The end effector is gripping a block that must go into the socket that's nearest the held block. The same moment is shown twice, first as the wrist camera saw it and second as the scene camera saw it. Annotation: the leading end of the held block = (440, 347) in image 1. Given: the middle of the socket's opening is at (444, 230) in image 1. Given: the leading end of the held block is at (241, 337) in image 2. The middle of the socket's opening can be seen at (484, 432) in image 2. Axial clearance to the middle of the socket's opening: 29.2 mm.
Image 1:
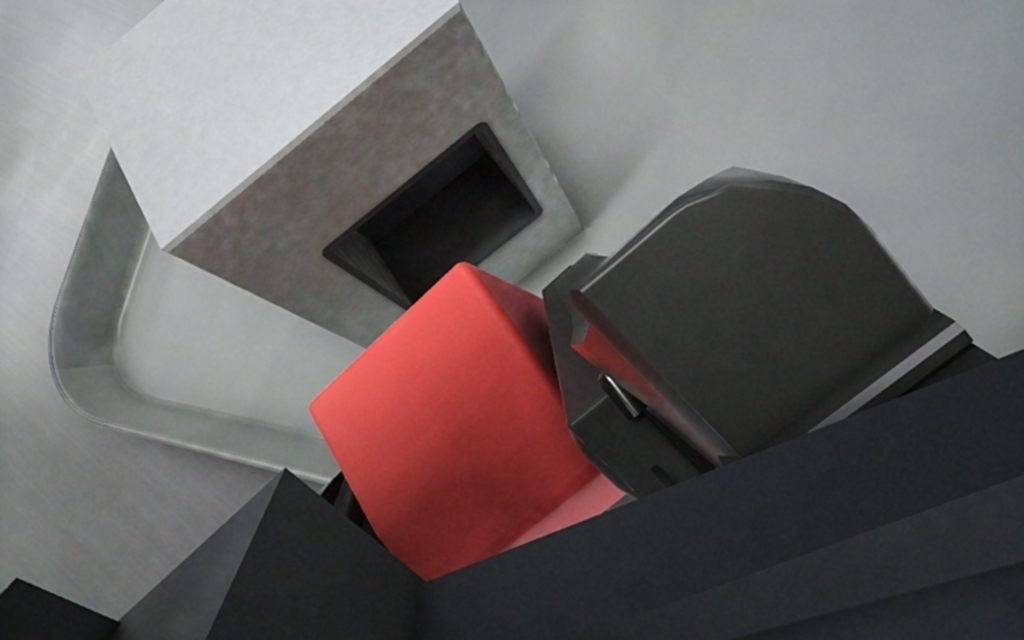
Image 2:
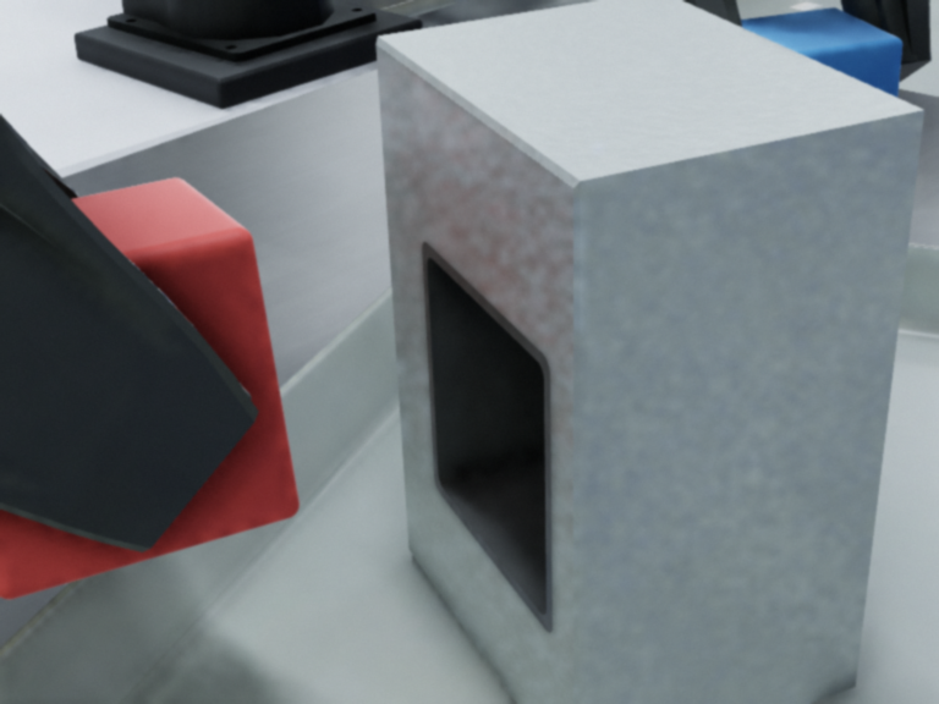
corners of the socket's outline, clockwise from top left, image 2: (426, 253), (543, 367), (546, 620), (438, 482)

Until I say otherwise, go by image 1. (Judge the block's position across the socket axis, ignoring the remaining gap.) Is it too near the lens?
Yes

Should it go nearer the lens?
No

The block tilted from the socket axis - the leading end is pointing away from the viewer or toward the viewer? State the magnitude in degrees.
1 deg toward
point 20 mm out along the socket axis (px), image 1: (493, 298)
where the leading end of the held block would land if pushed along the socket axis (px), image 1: (365, 234)
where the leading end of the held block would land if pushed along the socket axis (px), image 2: (446, 291)
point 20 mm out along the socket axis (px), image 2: (346, 468)

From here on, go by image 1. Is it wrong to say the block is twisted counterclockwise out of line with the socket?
No

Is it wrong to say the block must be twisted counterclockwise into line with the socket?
Yes
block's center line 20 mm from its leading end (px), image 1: (500, 439)
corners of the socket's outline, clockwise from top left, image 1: (330, 250), (480, 129), (536, 213), (416, 309)

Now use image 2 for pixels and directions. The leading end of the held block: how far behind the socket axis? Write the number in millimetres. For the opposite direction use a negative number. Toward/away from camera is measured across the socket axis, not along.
1

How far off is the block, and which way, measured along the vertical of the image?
20 mm toward the top

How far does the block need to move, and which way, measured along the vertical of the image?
20 mm toward the bottom
